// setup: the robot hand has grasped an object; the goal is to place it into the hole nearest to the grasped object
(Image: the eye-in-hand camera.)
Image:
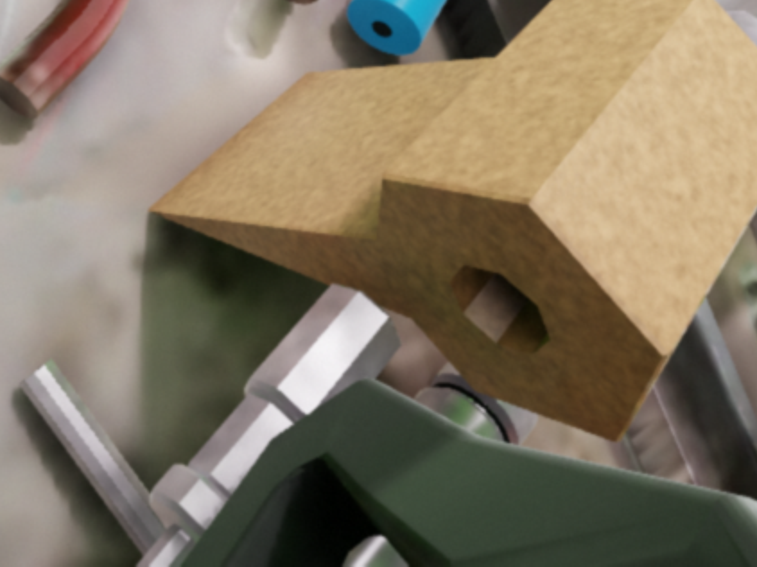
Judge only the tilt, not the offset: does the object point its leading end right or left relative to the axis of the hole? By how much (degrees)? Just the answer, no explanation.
1.4° left
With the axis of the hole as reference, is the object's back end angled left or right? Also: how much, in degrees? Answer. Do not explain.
1.4° right
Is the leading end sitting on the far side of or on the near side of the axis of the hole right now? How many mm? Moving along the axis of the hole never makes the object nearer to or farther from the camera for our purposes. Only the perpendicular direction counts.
14.0 mm to the far side
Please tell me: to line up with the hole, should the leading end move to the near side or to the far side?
near side
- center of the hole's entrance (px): [498, 309]
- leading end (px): [364, 316]
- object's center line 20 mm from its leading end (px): [265, 437]
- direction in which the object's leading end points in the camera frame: [0.61, -0.55, 0.57]
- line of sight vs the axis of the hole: 59.3°
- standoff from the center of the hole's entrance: 5.4 mm
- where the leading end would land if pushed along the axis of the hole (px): [389, 288]
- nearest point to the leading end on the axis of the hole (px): [473, 342]
